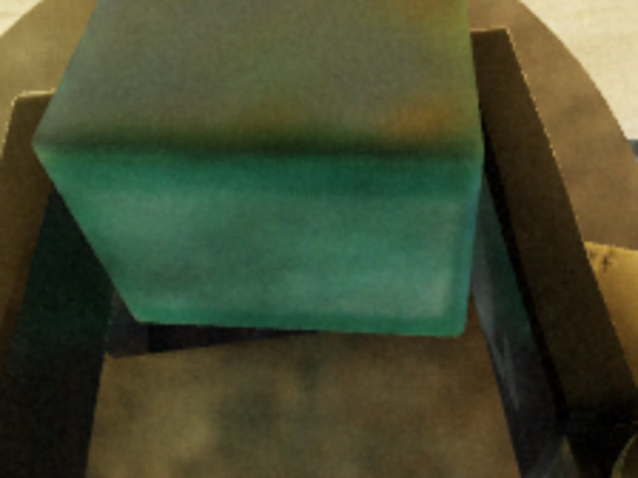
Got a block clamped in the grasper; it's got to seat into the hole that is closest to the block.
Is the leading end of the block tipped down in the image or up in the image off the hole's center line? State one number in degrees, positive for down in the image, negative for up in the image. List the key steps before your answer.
Leading end at (304, 232)
30 mm back along its center line: (278, 84)
If it were straight, that would be at (284, 161)
The difference has a component of 82.2 px up in the image
At about 9.52 px/mm, that's 82.2 / 9.52 = 8.6 mm
Its tail end leans asin(8.6 / 30) = 17° that way, so its leading end points down in the image
Answer: +17
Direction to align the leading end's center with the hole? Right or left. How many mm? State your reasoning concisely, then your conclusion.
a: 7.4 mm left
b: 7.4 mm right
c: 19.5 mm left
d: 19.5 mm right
Leading end at (304, 232), hole at (259, 225)
Gap along the axis ≈ 10.7 mm
Pushed straight in, it lands at (309, 248)
Its miss has a component of 50.4 px right
Scale that way ≈ 6.8 px/mm
Offset = 50.4 / 6.8 = 7.4 mm
Answer: a
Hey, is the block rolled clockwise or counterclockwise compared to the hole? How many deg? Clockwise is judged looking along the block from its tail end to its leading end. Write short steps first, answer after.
Across its leading end, its midline runs from (159, 227) to (457, 237)
Matched to the hole, that would run from (154, 251) to (453, 213)
So it's rolled about 10° clockwise
Answer: clockwise, 10 degrees
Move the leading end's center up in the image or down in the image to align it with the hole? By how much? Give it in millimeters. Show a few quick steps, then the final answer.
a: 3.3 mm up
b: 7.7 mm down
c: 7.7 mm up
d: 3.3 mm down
Leading end at (304, 232), hole at (259, 225)
Gap along the axis ≈ 10.7 mm
Pushed straight in, it lands at (309, 248)
Its miss has a component of 23.7 px down in the image
Scale that way ≈ 7.16 px/mm
Offset = 23.7 / 7.16 = 3.3 mm
Answer: a
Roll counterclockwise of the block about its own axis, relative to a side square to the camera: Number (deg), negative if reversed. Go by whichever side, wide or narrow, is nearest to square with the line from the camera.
-14
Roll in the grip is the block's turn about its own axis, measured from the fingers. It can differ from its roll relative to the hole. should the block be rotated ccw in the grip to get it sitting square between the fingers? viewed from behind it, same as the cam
yes
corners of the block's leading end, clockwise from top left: (180, 146), (450, 152), (465, 342), (132, 326)
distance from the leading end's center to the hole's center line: 8.1 mm
